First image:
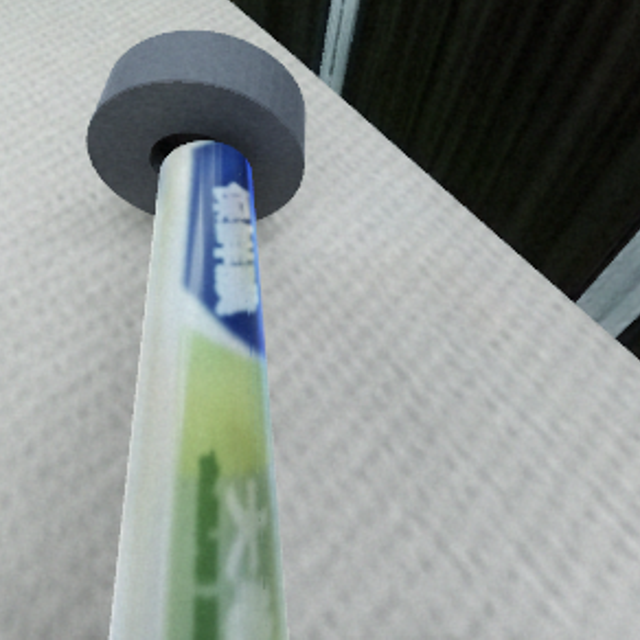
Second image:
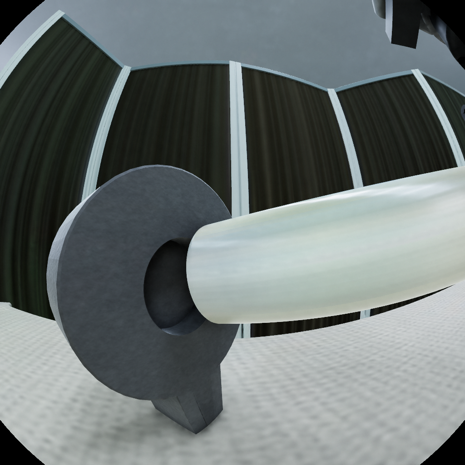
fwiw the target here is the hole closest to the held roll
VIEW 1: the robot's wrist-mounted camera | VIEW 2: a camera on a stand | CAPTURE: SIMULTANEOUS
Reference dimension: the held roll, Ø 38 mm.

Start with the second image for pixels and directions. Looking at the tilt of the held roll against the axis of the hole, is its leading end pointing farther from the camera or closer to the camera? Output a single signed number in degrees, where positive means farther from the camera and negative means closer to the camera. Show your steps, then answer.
If it were straight, the held roll would be seen about 52° from end-on
It's seen about 59° from end-on
Its rear end leans 59 - 52 = 7° farther from the camera, so its leading end points closer to the camera
Answer: -7
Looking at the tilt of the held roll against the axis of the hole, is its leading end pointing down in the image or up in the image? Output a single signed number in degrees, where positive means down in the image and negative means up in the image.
8
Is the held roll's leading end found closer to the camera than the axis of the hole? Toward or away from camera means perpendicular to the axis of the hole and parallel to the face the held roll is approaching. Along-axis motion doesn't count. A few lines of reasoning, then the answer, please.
The second image: leading end at (215, 274), hole at (185, 286)
The first image: leading end at (205, 173), hole at (193, 163)
Let g be the gap along the axis, d the offset away from the second image's camera, and s the offset downward in the second image
s ≈ -5.8 mm
In the second image it looks 10.6 mm out along the axis: 0.69 g + 0.72 d + 0.04 s = 10.6
In the first image it looks 5.9 mm across the axis (right is positive): 1.0 d + 0.06 s = 5.9
Solving: g = 9.2 mm, d = 6.2 mm
Answer: no
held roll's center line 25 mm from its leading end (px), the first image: (205, 218)
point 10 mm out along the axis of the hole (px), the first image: (189, 181)
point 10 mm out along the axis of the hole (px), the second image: (205, 289)
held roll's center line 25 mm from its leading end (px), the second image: (278, 265)
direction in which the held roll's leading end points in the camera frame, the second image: [-0.89, 0.20, 0.41]
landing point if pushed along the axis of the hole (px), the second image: (197, 273)
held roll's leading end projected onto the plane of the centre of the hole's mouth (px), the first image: (208, 157)
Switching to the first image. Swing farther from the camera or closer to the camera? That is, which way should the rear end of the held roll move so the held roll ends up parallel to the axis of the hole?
farther
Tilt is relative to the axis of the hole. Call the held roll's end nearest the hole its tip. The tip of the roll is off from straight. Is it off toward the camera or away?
away
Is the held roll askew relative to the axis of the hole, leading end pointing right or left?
left
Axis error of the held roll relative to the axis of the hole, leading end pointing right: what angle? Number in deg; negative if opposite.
-6
